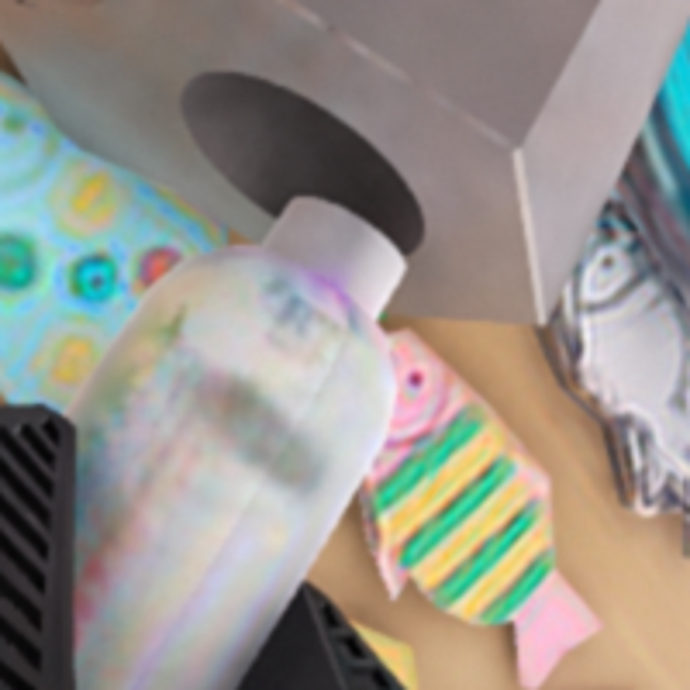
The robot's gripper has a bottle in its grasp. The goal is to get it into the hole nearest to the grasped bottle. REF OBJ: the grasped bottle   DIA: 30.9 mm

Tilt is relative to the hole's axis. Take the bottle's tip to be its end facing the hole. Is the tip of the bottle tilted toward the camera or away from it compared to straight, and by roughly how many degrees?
Toward the camera, 3°

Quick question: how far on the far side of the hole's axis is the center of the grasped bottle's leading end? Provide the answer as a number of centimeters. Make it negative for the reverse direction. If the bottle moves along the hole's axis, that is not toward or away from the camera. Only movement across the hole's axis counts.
0.48

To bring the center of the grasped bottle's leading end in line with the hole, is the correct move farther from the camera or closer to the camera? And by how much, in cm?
closer, 0.48 cm

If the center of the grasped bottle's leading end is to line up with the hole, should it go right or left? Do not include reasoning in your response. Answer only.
left

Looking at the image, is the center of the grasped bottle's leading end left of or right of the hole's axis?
right

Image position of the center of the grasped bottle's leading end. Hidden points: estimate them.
(346, 238)

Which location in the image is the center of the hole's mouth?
(298, 171)

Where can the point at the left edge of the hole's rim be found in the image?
(181, 93)

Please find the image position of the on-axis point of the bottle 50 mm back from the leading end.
(109, 611)

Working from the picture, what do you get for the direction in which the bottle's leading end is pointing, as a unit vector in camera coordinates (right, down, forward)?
[0.49, -0.76, 0.44]

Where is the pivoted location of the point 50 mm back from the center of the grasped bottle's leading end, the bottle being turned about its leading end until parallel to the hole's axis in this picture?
(109, 613)

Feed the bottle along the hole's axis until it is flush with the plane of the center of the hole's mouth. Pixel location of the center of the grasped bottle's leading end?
(353, 227)
